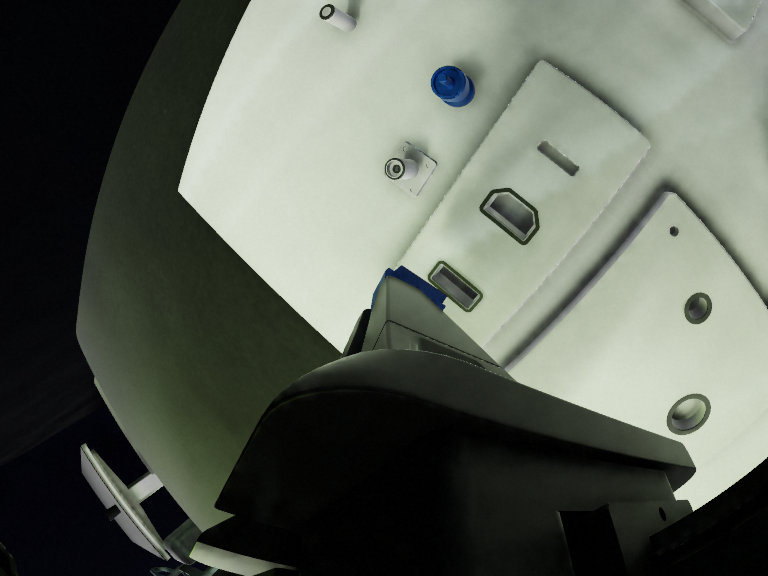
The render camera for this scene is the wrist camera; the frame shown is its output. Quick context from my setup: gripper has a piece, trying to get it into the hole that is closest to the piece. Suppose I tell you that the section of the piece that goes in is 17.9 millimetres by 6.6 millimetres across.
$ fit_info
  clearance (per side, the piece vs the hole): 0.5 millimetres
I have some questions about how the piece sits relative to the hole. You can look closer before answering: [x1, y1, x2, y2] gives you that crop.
[360, 210, 500, 350]
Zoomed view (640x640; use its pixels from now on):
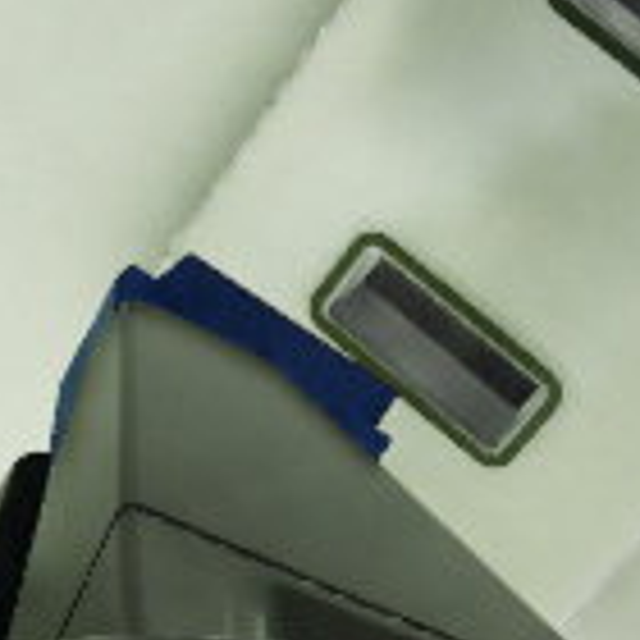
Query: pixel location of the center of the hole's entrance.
(433, 351)
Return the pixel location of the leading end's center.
(273, 356)
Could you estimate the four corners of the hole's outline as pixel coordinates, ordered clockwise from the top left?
(372, 248), (545, 392), (493, 452), (324, 311)
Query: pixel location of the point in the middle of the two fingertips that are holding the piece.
(141, 437)
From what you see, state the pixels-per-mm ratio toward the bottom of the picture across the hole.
10.9
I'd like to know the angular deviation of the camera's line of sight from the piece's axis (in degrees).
27 degrees
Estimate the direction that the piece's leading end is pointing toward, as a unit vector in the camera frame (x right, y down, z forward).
[0.40, -0.34, 0.85]
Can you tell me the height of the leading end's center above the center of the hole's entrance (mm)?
29 mm
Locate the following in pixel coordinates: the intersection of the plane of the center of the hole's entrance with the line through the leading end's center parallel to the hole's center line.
(387, 259)
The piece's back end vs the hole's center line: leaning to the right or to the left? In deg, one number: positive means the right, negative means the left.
2
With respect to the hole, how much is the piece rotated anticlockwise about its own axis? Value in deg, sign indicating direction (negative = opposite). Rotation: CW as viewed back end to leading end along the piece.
5
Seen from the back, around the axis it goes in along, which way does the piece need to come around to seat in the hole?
Clockwise
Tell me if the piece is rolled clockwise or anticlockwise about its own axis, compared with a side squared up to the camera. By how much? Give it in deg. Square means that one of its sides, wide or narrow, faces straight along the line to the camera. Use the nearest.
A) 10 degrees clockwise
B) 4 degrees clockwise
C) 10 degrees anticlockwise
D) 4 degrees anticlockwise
C
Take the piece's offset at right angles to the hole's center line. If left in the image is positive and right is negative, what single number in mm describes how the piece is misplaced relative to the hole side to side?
+5 mm
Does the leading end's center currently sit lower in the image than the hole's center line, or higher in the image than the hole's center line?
Higher
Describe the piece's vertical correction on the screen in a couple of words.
Move it down
